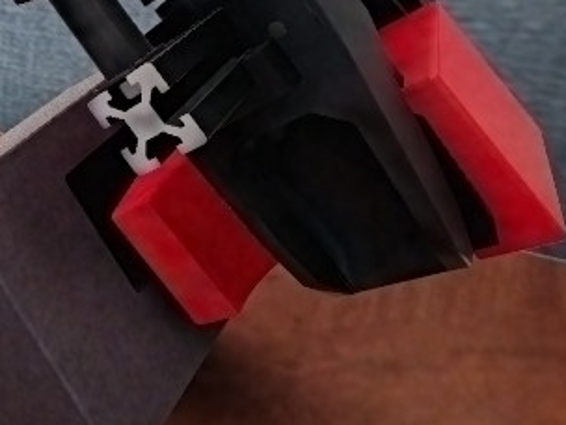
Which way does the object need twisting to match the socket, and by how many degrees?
Clockwise, 6°
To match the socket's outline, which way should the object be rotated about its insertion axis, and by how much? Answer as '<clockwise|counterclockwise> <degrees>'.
clockwise 6
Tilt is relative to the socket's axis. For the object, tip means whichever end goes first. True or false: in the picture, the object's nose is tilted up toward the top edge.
False
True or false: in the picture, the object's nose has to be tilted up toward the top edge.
True
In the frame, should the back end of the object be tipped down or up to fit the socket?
down
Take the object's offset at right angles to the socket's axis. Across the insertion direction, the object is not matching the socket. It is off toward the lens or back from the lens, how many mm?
Back from the lens, 2.4 mm.
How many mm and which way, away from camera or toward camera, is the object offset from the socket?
2.4 mm away from the camera.
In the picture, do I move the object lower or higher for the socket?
Move it higher in the picture.
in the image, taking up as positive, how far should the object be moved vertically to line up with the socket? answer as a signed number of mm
+7.9 mm
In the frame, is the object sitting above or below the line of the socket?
Below
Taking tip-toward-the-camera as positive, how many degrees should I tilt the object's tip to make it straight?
-5 degrees
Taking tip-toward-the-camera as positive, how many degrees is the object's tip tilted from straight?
5 degrees
